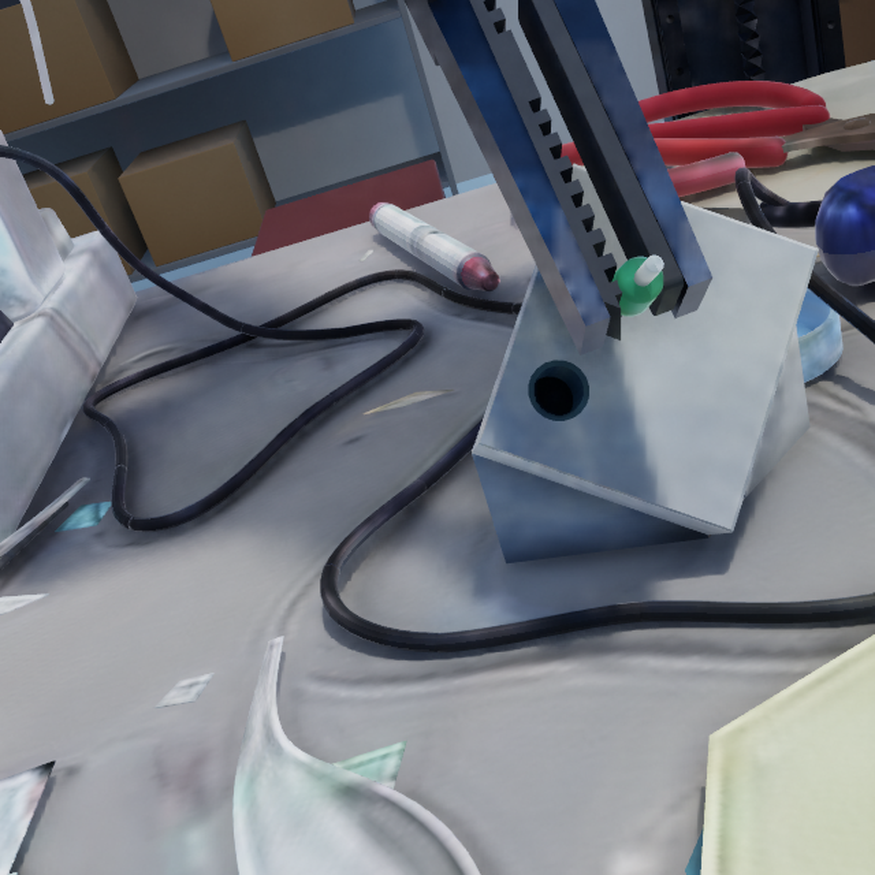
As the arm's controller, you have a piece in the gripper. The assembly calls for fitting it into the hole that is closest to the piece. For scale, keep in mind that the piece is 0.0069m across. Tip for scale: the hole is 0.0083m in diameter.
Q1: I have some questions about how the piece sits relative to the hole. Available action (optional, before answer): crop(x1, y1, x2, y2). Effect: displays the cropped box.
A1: crop(500, 270, 730, 500)
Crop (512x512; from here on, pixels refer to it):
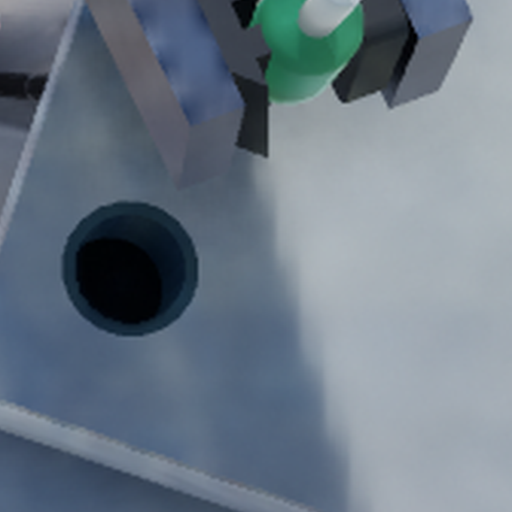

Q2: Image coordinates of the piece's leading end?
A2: [284, 54]

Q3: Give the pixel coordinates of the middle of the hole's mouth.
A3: [130, 268]

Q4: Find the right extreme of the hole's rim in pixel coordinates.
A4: [185, 269]

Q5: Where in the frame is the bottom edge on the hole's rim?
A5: [131, 323]

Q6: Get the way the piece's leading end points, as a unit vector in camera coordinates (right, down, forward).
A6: [-0.03, 0.10, 0.99]

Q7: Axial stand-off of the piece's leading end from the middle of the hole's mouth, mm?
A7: Hard to tell from nearly end-on: about 13 to 32 mm. A look from the side would help.

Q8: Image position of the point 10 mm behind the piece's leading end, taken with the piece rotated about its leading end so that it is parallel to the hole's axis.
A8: [321, 12]

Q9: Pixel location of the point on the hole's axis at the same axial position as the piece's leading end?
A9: [195, 202]

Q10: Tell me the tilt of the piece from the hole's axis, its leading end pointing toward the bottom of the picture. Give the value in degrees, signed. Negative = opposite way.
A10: -1

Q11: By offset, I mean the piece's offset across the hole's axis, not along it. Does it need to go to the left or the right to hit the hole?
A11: left

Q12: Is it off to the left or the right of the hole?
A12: right

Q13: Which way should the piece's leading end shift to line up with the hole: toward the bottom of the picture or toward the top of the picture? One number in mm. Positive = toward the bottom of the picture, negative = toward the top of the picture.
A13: 9.8

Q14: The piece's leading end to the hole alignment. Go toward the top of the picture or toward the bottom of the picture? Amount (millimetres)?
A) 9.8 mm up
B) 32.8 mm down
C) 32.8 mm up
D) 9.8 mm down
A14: D
